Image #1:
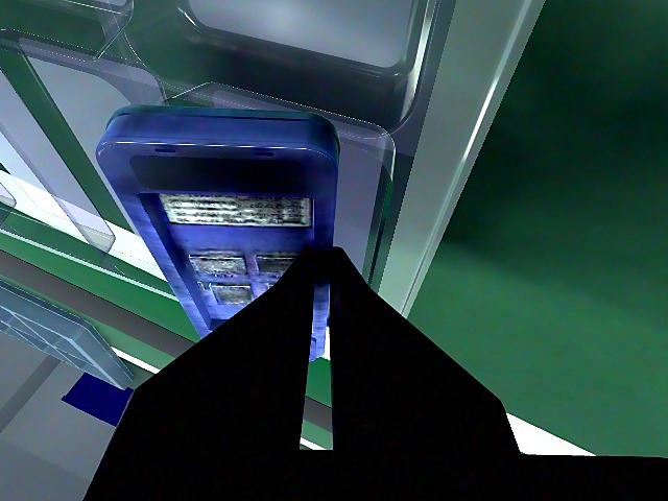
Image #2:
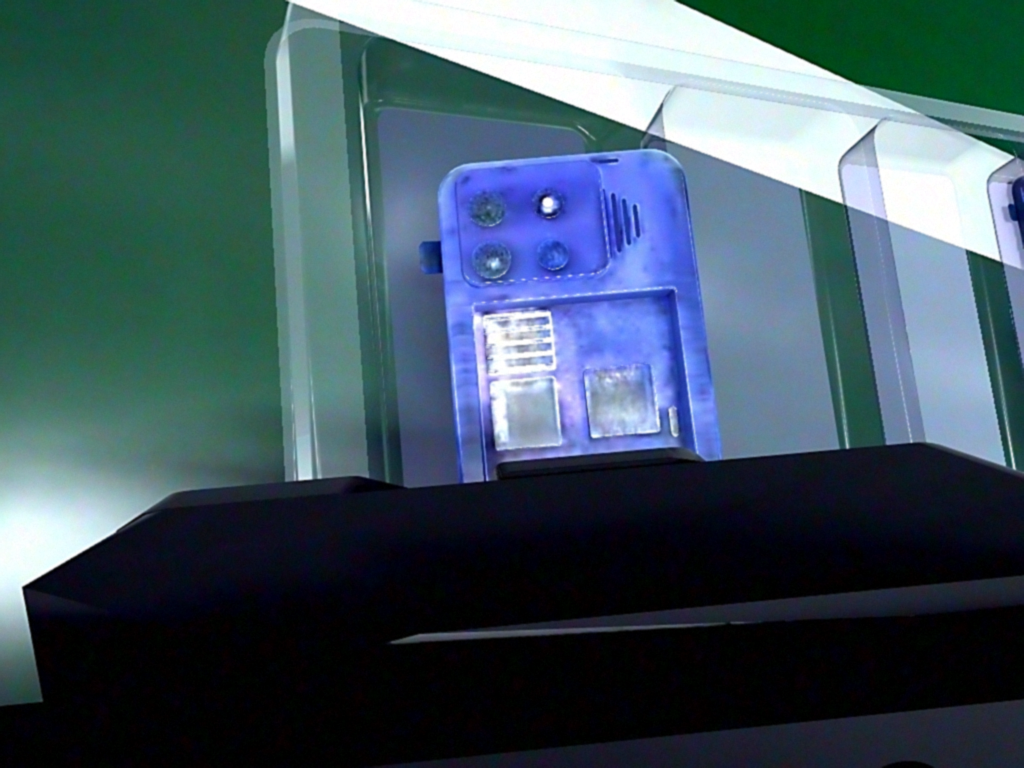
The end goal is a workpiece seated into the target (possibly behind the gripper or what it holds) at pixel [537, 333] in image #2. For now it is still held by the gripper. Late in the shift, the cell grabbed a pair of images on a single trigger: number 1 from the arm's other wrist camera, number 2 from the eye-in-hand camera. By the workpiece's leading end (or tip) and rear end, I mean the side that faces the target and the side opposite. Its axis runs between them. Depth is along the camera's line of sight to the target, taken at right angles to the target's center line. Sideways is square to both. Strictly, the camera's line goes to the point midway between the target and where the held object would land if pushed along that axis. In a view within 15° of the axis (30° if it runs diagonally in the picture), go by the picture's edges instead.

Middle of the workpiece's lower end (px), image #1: (262, 261)
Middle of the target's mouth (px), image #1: (282, 270)
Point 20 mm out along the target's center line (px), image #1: (262, 306)
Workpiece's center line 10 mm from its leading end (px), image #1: (259, 285)
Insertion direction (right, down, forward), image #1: [0.36, -0.74, 0.57]
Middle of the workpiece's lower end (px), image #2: (571, 452)
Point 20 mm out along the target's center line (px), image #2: (572, 313)
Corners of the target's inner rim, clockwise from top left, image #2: (352, 23), (637, 70), (708, 620), (400, 692)
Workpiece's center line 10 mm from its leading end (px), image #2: (575, 452)
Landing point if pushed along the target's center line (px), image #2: (540, 455)
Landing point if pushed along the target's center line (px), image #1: (282, 229)
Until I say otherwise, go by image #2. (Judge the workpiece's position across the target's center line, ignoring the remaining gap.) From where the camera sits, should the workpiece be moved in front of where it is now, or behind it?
behind
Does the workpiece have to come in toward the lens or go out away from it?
out
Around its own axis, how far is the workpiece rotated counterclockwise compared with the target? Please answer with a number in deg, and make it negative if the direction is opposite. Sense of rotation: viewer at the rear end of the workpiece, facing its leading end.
-1
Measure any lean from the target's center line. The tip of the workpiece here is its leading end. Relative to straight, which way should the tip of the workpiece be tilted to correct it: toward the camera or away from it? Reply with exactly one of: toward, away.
toward
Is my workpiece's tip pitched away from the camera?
Yes.
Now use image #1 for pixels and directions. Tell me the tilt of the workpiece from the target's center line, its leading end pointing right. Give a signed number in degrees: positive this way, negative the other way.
-20
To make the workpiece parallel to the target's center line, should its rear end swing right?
No
